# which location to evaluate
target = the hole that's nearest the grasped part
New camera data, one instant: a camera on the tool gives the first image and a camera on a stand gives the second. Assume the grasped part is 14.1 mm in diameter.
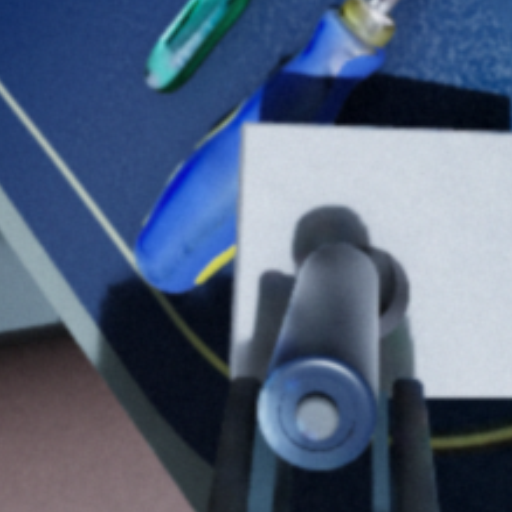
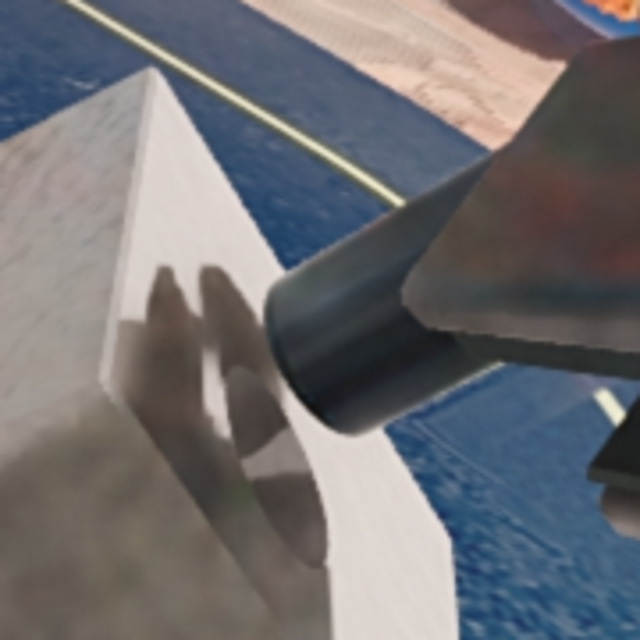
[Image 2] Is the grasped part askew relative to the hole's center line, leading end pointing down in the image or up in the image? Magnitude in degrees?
Down, 5°

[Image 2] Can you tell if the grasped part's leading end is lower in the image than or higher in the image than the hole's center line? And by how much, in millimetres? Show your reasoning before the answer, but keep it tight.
Leading end at [316, 359], hole at [278, 465]
Gap along the axis ≈ 6.4 mm
Pushed straight in, it lands at [244, 390]
Its miss has a component of 82.1 px up in the image
Scale that way ≈ 12.62 px/mm
Offset = 82.1 / 12.62 = 6.5 mm
Answer: Higher, 6.5 mm

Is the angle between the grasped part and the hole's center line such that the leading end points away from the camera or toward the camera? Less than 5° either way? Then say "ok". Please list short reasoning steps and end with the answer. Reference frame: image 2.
If it were straight, the grasped part would be seen about 75° from end-on
It's seen about 62° from end-on
Its back end leans 75 - 62 = 13° toward the camera, so its leading end points away from the camera
Answer: Away
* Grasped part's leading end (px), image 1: [338, 281]
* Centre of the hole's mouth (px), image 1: [363, 293]
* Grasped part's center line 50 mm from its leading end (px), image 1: [315, 418]
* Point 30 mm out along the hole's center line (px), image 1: [399, 328]
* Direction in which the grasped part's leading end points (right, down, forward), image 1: [0.07, -0.05, 1.00]
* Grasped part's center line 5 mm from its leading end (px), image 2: [366, 331]
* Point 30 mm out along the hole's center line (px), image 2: [634, 315]
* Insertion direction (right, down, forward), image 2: [-0.85, 0.39, 0.35]
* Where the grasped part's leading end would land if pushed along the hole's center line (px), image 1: [333, 275]
